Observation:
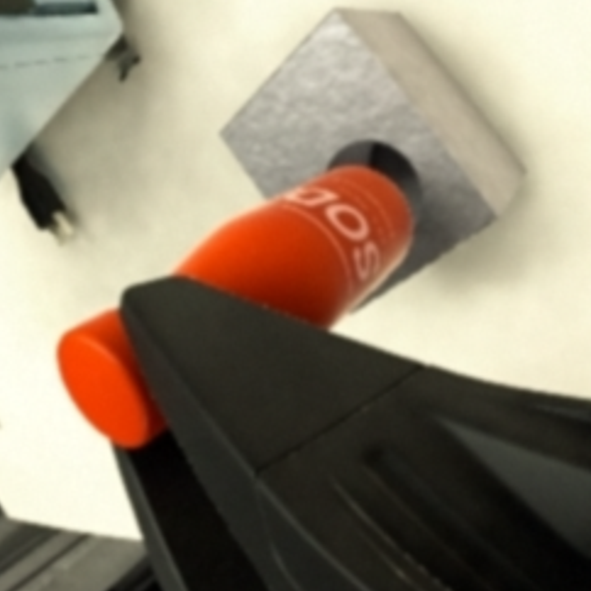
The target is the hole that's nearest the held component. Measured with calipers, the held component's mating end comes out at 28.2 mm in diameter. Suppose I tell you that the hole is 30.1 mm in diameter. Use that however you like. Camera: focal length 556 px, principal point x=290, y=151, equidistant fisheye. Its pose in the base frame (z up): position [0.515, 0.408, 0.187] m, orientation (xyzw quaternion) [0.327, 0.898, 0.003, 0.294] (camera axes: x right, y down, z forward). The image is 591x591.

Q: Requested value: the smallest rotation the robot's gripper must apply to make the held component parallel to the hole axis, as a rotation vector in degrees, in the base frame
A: [0, -1, 0]

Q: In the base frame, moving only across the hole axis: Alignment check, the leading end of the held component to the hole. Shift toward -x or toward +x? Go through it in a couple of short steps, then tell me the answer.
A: Move to the right ≈ -6.4 mm, along [-0.72, 0.69, 0.00]
Move toward the bottom of the picture ≈ -0.4 mm, along [0.69, 0.72, 0.00]
x: -6.4 × -0.72 + -0.4 × 0.69 = 4.3 mm
=> +x

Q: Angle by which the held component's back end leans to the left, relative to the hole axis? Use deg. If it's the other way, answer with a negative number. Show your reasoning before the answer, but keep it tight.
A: Leading end at x=361, y=220
50 mm back along its center line: x=235, y=309
If it were straight, that would be at x=236, y=308
The difference has a component of 1.4 px to the left
At about 4.95 px/mm, that's 1.4 / 4.95 = 0.3 mm
Its back end leans asin(0.3 / 50) = 0° that way
=> 0

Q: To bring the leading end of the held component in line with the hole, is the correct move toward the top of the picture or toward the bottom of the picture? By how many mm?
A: 0.4 mm up

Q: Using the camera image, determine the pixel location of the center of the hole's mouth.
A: x=371, y=193

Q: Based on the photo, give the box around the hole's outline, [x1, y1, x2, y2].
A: [323, 140, 422, 244]

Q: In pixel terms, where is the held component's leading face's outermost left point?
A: x=312, y=210

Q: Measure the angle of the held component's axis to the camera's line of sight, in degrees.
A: 32

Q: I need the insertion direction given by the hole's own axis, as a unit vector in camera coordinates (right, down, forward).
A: [0.53, -0.20, 0.83]

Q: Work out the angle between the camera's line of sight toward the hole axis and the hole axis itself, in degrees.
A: 29

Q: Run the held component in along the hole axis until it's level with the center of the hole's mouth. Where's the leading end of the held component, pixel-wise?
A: x=392, y=198
